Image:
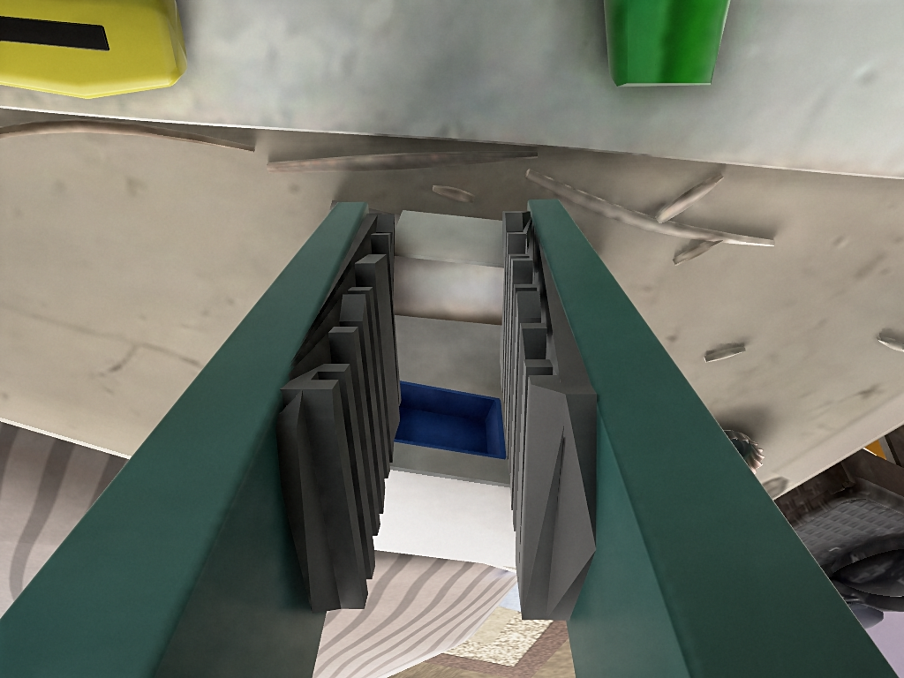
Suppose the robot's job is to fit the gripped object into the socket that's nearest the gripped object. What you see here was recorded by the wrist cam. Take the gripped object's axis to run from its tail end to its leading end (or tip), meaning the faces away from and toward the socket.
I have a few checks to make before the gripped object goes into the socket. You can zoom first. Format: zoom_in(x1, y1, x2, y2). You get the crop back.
zoom_in(260, 180, 580, 500)
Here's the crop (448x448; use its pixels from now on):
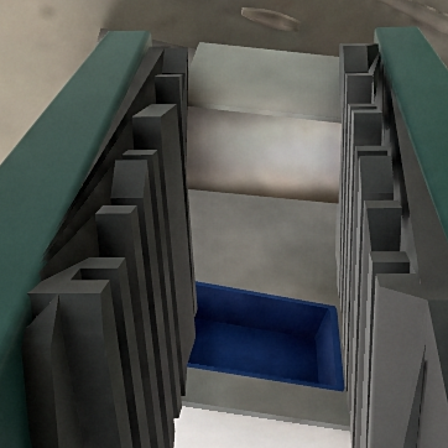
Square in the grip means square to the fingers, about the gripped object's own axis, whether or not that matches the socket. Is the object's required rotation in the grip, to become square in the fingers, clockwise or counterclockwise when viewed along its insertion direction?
Counterclockwise
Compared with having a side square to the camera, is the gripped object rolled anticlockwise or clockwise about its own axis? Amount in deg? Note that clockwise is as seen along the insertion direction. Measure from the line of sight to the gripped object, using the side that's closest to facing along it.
7 deg clockwise
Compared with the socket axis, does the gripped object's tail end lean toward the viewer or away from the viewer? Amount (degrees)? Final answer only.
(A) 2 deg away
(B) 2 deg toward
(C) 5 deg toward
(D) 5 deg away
C
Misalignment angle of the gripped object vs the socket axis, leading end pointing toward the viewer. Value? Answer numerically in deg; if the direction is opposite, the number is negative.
-5
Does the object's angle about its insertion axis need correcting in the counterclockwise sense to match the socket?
Yes.
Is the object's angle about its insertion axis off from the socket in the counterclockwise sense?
No.
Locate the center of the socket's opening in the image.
(256, 332)
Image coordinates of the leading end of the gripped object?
(270, 163)
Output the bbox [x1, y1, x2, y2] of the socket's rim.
[172, 281, 336, 386]
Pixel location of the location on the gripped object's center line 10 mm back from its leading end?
(271, 80)
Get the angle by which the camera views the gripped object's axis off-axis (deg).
51
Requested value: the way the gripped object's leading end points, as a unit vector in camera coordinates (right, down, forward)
[-0.01, 0.73, 0.68]
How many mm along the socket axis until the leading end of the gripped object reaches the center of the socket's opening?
25.6 mm
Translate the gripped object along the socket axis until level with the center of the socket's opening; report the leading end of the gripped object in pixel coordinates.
(215, 325)
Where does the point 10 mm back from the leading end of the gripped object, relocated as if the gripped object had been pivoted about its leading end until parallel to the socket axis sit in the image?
(298, 81)
